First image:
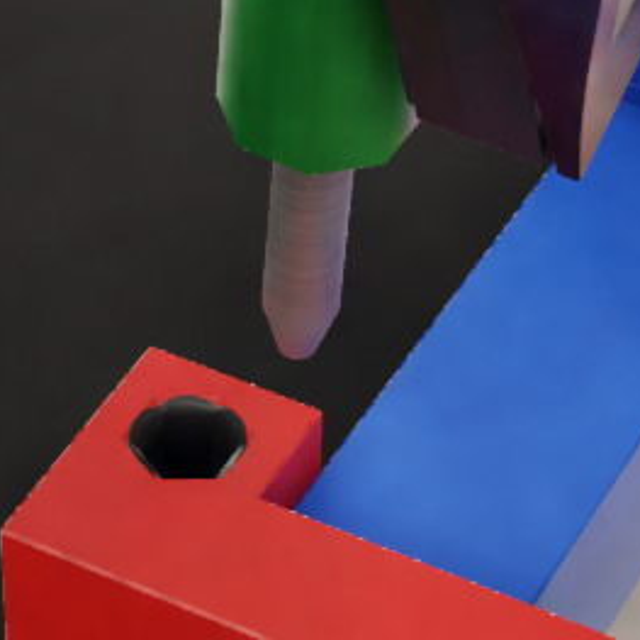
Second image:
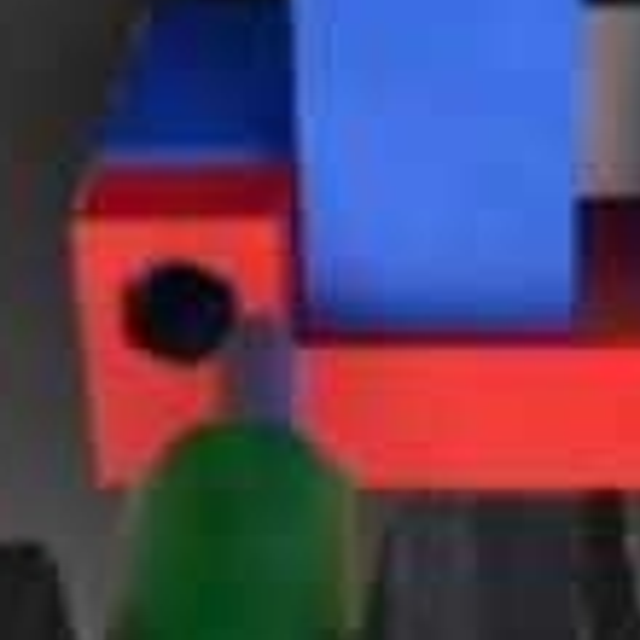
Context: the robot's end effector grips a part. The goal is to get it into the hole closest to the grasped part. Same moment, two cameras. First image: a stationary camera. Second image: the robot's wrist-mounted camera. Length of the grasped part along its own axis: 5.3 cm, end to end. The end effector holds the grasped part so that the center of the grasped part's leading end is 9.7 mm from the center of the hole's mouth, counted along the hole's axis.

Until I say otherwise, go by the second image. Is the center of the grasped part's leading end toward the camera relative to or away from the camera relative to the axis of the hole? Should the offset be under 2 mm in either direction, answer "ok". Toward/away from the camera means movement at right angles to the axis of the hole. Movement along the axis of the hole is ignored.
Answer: toward
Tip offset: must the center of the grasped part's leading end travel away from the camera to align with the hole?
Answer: yes
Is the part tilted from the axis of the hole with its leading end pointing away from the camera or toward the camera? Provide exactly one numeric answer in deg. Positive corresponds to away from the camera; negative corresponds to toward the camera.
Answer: 1
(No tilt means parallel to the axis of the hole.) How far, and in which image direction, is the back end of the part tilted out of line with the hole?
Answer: 3° to the right
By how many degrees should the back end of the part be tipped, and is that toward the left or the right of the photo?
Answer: 3°, toward the left.
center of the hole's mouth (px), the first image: (188, 436)
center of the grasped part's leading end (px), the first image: (296, 348)
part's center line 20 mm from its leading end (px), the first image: (314, 156)
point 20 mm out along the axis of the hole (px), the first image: (187, 247)
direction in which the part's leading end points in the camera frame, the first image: [-0.03, 0.76, 0.64]
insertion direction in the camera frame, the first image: [0.02, 0.78, 0.62]
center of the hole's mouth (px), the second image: (180, 310)
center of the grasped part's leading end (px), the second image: (260, 326)
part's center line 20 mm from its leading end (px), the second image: (247, 475)
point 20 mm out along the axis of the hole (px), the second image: (143, 446)
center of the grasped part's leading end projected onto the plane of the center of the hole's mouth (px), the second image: (273, 265)
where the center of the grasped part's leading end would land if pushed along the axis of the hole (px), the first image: (294, 438)
